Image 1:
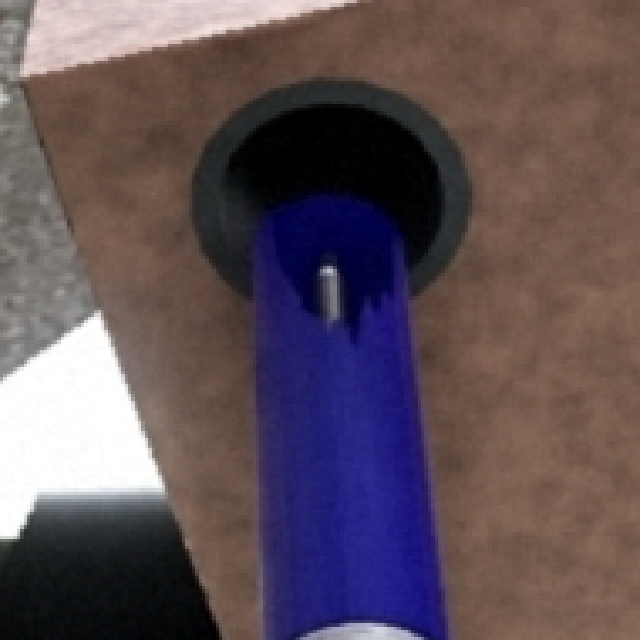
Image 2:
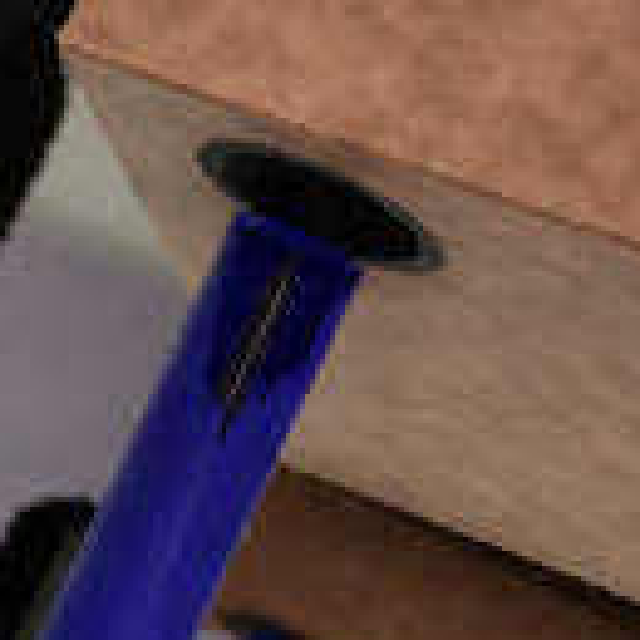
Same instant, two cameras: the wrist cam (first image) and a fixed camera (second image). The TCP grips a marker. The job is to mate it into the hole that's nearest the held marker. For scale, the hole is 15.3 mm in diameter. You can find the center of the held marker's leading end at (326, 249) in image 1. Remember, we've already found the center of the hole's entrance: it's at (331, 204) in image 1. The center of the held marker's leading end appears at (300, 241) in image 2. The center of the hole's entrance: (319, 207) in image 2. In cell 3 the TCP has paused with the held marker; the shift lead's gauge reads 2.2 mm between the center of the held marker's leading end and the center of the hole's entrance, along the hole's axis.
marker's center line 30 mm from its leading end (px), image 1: (350, 570)
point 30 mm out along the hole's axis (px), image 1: (355, 457)
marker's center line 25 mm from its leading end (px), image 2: (153, 558)
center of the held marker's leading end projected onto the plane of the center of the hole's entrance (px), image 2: (312, 214)
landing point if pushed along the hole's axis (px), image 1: (325, 233)
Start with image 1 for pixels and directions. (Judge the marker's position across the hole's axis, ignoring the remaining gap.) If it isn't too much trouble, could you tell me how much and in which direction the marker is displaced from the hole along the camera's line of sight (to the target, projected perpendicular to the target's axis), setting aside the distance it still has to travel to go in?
2.3 mm away from the camera
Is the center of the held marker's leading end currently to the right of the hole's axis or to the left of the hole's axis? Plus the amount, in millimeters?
left, 0.5 mm
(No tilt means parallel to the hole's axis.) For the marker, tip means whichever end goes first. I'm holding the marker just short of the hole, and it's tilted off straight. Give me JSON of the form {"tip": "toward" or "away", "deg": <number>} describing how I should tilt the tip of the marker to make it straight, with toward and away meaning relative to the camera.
{"tip": "away", "deg": 8}
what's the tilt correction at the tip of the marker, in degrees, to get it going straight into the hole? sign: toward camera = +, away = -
-8°
